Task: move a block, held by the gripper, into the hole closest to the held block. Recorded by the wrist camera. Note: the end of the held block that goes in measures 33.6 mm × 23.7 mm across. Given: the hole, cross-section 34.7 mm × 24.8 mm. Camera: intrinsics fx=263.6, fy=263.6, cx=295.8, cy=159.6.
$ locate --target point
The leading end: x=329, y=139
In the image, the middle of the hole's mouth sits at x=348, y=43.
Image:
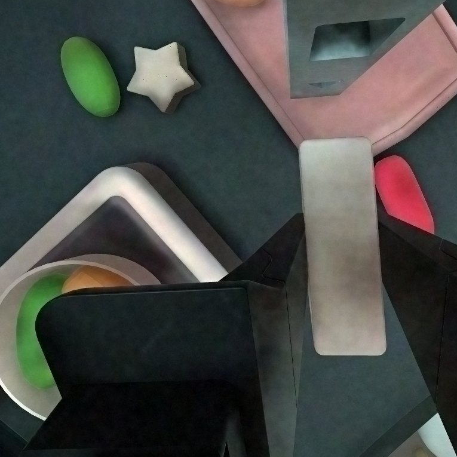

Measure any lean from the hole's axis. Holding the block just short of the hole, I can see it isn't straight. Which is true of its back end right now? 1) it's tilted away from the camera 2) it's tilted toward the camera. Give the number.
2
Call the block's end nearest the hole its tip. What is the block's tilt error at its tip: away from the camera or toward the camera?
The tip is off by 3° away from the camera.
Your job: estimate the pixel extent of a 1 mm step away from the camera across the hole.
1.0
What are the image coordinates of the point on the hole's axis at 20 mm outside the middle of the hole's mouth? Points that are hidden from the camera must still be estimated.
x=352, y=104
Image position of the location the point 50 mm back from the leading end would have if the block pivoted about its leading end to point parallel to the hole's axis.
x=338, y=266
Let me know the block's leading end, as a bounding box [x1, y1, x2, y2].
[298, 134, 370, 142]
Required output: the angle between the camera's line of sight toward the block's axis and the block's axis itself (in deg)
88 degrees
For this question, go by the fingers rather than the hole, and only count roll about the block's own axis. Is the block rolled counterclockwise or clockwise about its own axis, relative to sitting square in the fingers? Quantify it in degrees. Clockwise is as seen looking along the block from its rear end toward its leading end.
clockwise, 2 degrees
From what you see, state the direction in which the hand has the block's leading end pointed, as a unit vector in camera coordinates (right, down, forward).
[-0.07, -1.00, -0.03]
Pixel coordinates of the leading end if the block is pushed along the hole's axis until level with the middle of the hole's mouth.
x=322, y=53
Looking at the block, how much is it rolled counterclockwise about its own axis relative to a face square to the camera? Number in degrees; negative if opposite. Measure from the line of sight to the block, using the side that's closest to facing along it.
-7
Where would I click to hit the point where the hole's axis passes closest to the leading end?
x=354, y=137
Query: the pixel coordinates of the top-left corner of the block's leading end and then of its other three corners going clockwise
x=299, y=139, x=370, y=134, x=349, y=139, x=298, y=142
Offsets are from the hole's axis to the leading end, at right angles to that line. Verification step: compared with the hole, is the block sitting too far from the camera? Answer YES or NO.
YES
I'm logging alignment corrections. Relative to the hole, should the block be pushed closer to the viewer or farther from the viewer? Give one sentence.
It should be pushed closer to the viewer.
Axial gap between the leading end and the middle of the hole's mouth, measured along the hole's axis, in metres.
0.031 m
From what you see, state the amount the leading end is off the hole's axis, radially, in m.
0.012 m
